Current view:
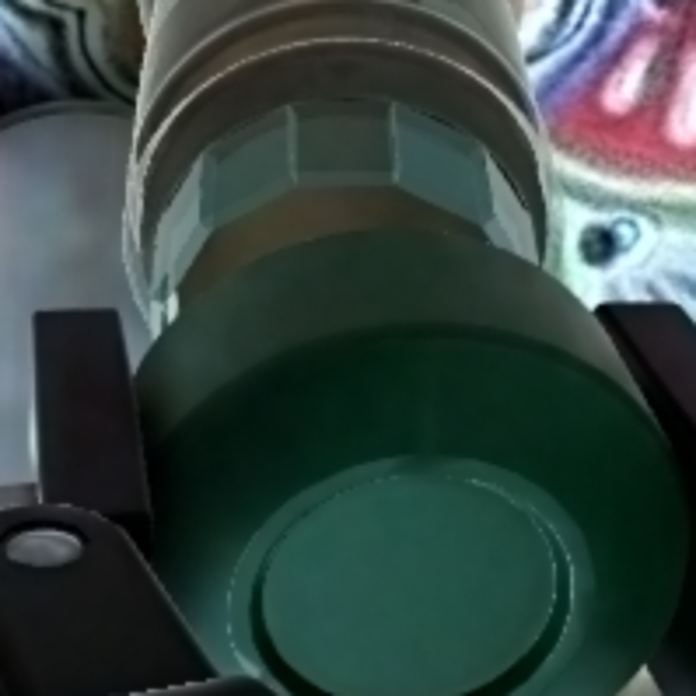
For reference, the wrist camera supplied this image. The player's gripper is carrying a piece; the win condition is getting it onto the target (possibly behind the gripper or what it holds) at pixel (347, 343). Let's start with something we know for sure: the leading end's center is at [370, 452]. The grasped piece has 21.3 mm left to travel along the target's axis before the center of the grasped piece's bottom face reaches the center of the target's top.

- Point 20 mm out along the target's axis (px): [355, 483]
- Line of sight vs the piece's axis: 36 degrees
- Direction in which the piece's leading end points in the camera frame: [0.00, -0.48, 0.88]
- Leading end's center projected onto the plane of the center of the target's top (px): [360, 303]
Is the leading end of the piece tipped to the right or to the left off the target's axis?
Left
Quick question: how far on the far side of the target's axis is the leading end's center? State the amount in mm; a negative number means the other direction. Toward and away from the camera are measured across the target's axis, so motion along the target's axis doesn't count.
-4.0
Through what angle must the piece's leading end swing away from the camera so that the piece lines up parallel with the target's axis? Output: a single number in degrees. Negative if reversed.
-1
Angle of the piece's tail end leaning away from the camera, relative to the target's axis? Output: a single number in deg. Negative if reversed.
-1
